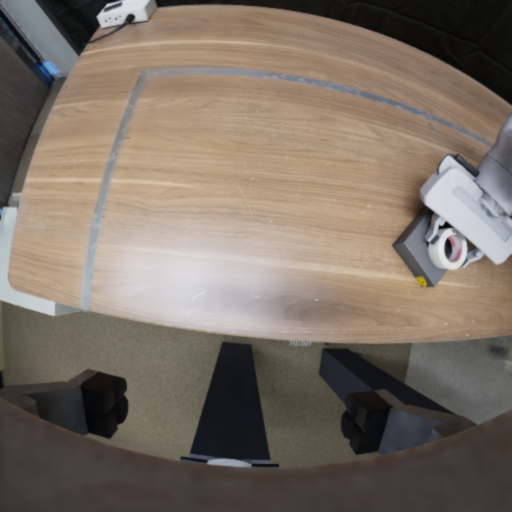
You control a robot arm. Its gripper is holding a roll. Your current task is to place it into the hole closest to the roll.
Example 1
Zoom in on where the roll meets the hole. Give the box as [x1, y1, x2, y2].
[380, 190, 490, 300]
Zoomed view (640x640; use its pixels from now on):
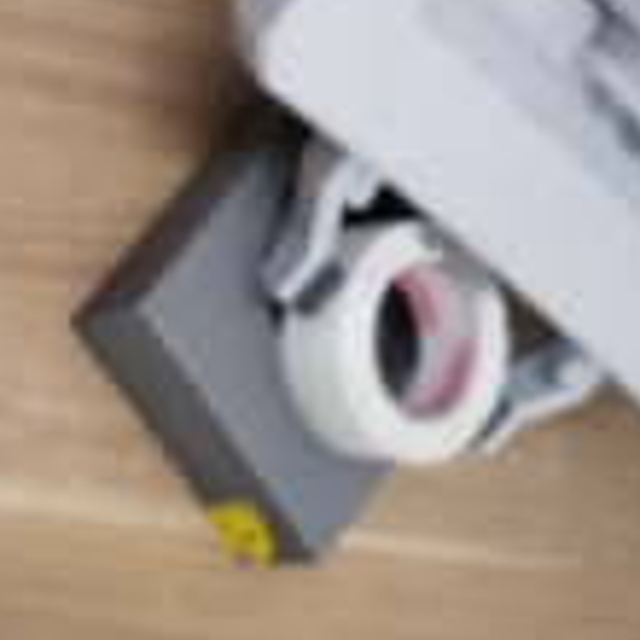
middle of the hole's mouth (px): [347, 279]
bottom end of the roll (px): [367, 343]
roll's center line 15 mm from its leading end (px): [398, 343]
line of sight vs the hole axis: 44.2°
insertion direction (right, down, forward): [-0.06, 0.09, 0.99]

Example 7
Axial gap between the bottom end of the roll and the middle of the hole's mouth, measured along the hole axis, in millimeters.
Can't tell exactly from this far: about 0 to 30 mm. A closer look would help.
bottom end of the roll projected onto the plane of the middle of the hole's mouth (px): [357, 345]

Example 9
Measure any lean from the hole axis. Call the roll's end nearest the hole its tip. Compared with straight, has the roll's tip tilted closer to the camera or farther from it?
Farther from the camera.

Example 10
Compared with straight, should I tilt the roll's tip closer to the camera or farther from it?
Closer to the camera.

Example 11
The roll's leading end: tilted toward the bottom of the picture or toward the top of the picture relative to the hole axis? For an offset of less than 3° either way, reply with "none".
up

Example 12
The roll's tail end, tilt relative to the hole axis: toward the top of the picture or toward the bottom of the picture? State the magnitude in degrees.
down, 5.1°
